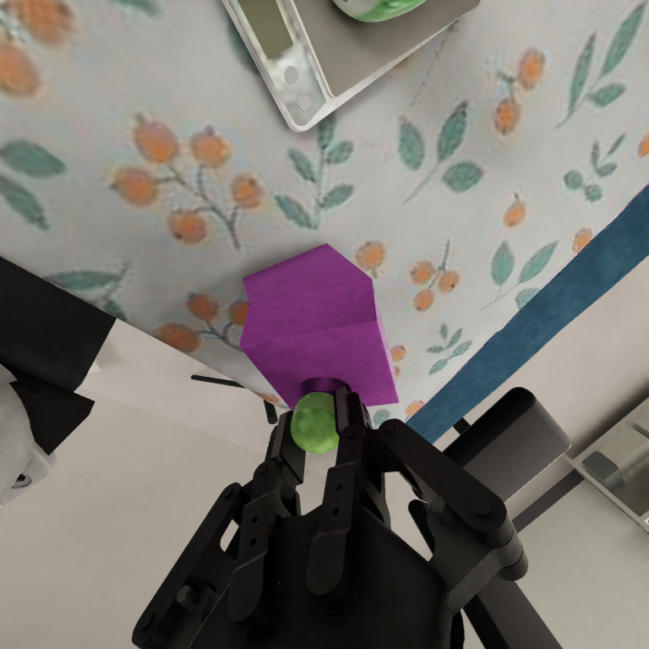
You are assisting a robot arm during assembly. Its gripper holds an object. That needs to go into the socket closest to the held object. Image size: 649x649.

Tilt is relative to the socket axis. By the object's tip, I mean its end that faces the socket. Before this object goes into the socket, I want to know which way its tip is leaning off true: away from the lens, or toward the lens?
Away from the lens

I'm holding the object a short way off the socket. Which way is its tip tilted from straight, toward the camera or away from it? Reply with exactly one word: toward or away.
away

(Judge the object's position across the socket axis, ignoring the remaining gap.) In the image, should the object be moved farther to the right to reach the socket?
Yes

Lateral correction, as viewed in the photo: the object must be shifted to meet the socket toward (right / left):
Right

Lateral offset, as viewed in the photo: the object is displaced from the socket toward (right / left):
Left

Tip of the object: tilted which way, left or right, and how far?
4° to the right

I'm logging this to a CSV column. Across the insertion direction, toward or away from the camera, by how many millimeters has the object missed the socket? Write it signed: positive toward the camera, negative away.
-4.3

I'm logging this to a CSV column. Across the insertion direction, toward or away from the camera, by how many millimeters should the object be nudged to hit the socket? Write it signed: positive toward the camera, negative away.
4.3
